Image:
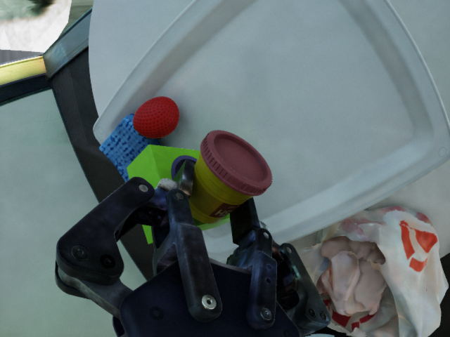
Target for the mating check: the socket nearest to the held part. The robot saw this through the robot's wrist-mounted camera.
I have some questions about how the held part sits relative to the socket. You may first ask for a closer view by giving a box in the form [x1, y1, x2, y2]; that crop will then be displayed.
[150, 120, 320, 290]
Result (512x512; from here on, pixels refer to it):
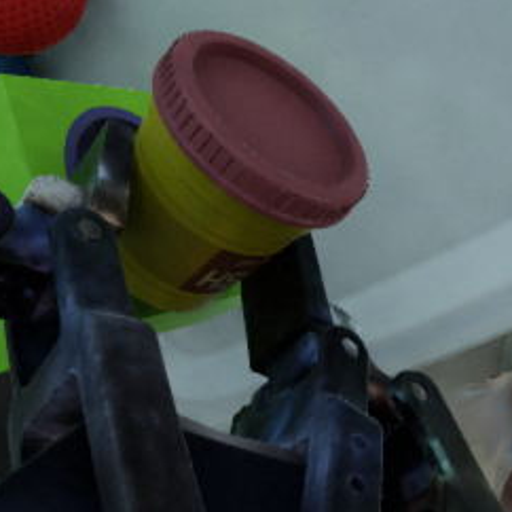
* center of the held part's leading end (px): (158,251)
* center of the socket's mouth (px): (138,185)
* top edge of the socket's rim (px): (97,119)
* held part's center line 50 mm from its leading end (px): (275,111)
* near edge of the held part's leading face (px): (115,281)
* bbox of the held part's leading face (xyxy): [91, 194, 219, 313]
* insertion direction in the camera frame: [-0.72, 0.47, 0.51]
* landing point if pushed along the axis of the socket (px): (141,260)
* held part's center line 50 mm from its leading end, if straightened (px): (316,158)
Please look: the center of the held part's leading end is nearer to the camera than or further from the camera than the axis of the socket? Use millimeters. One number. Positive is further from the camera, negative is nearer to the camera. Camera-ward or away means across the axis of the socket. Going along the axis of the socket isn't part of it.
-15.3
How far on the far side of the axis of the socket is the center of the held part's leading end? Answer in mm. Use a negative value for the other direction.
-15.3
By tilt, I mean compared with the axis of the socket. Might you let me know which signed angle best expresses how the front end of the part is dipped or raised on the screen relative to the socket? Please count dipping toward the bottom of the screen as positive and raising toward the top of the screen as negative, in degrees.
+15°
